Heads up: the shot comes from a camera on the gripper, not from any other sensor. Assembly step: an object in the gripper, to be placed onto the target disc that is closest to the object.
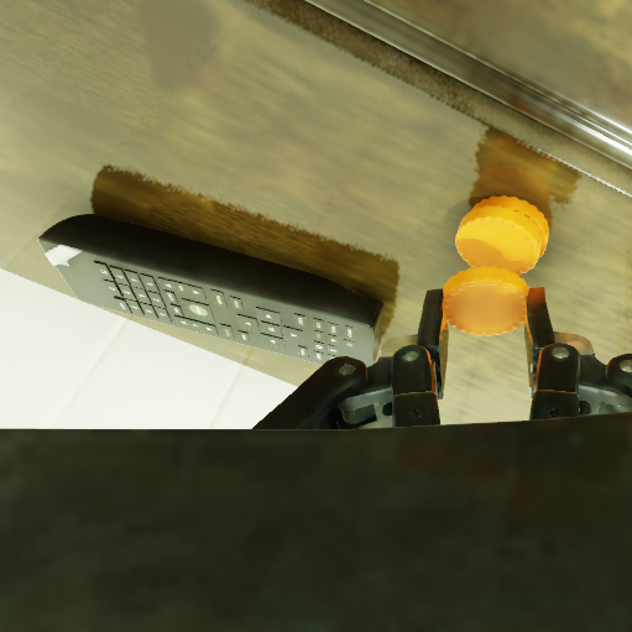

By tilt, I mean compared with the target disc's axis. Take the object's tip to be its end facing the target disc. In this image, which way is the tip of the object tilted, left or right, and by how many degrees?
Left, 12 degrees
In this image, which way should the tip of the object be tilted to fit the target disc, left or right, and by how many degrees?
Right, 12 degrees
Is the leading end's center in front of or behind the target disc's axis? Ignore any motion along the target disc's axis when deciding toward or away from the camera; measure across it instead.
behind
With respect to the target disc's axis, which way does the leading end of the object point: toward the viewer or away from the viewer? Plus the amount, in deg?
4 deg away
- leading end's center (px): x=485, y=295
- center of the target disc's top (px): x=496, y=249
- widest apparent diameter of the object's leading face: 88 px
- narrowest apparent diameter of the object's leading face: 57 px
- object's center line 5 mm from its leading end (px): x=485, y=306
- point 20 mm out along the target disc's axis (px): x=485, y=290
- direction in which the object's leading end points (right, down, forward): [0.03, -0.79, 0.61]
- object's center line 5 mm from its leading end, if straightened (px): x=482, y=306
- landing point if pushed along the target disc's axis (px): x=496, y=257
